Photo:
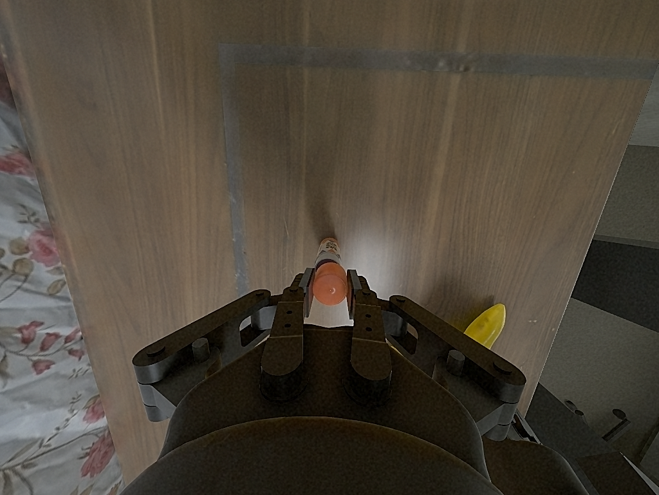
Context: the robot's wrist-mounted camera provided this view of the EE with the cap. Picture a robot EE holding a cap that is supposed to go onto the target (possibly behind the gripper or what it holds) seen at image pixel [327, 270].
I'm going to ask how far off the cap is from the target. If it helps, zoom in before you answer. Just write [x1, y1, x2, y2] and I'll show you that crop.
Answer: [280, 240, 380, 340]
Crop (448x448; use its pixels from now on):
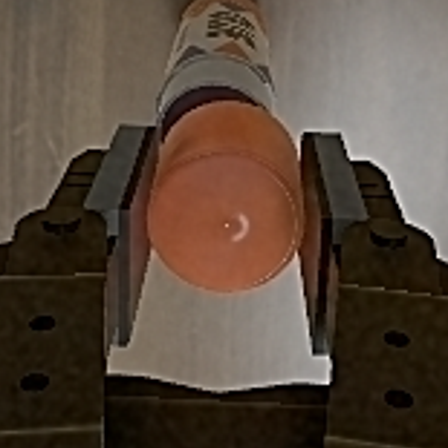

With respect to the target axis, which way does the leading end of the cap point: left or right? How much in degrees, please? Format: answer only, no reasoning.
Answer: Right, 1 deg

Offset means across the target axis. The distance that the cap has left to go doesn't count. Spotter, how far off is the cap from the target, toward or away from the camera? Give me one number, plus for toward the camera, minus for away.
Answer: -2 mm
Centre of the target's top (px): (214, 138)
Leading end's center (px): (228, 167)
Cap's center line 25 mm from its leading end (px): (225, 225)
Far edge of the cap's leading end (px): (225, 232)
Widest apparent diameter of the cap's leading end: 141 px
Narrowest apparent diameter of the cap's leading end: 130 px
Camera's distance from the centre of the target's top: 17.8 cm
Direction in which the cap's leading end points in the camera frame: [0.03, -0.23, 0.97]
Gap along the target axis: 10 mm
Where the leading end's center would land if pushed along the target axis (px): (229, 148)
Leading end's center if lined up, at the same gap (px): (212, 157)
